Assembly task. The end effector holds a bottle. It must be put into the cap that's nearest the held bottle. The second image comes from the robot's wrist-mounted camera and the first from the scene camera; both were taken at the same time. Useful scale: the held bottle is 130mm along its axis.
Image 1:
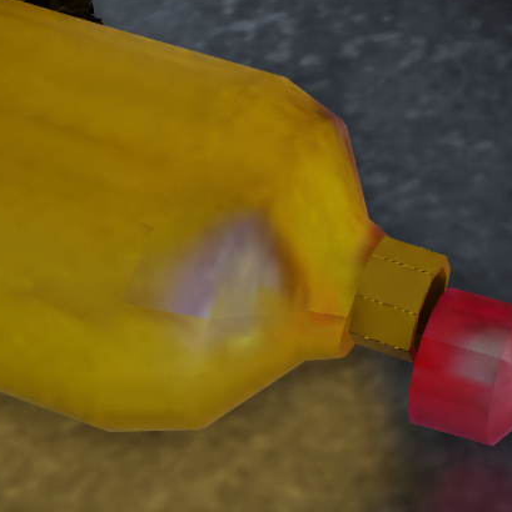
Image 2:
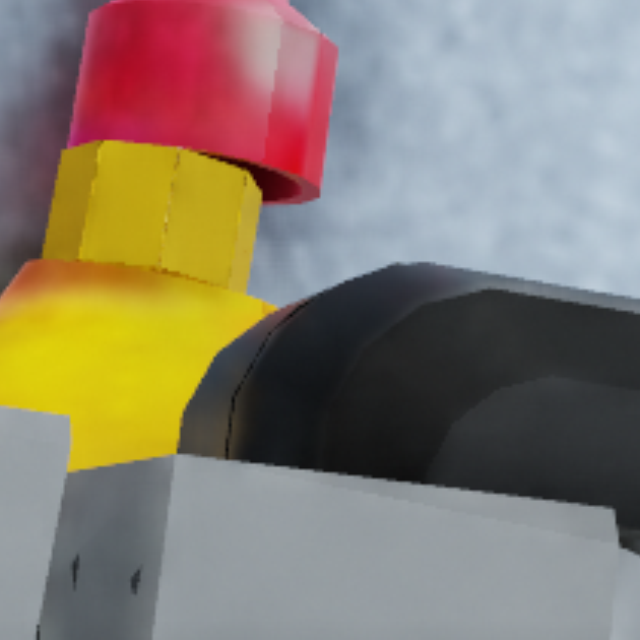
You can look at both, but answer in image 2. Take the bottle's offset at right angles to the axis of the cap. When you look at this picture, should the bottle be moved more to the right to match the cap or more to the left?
right
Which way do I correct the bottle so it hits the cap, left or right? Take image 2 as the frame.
right
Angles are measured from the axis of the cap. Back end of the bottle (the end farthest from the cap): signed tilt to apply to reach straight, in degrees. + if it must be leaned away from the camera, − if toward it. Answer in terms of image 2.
4°
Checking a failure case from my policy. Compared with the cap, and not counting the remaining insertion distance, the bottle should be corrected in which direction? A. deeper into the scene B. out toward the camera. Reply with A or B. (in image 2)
A
